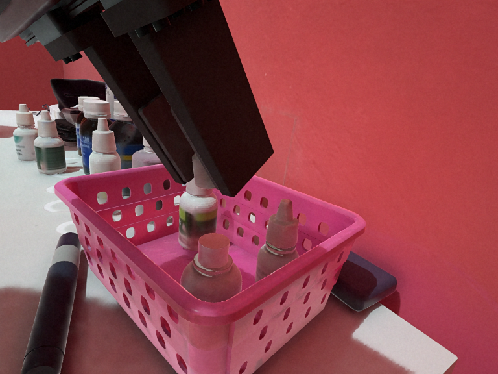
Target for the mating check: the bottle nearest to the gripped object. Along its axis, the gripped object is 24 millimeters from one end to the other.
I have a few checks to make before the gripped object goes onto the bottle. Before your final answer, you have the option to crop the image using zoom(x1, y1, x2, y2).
zoom(120, 150, 250, 280)
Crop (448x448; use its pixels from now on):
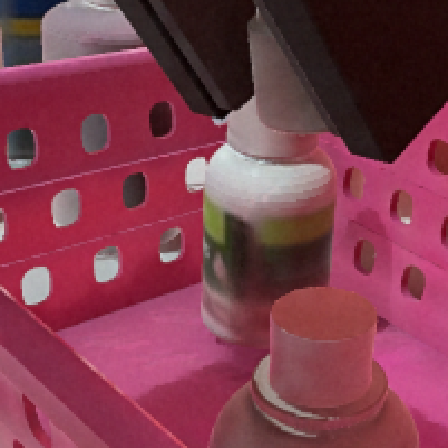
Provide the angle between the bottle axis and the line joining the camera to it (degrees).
60
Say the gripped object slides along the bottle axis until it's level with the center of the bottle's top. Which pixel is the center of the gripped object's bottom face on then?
[323, 310]
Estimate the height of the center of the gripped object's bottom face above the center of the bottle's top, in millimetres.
29.7
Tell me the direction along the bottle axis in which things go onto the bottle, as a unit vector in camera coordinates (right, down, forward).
[-0.09, 0.94, 0.34]
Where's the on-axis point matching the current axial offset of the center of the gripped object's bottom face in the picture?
[337, 104]
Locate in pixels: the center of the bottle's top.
[324, 312]
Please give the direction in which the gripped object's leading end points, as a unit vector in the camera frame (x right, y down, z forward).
[0.16, 0.91, 0.39]
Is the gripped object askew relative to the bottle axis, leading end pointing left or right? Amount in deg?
15 deg right
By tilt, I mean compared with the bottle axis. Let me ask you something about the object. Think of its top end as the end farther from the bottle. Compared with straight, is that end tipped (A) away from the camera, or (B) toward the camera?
B
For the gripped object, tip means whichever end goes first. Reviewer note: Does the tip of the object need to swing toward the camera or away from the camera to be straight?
The tip needs to swing 3° toward the camera.
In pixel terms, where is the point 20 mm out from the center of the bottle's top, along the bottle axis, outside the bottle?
[333, 175]
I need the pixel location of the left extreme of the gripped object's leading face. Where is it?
[259, 117]
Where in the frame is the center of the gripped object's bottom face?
[336, 103]
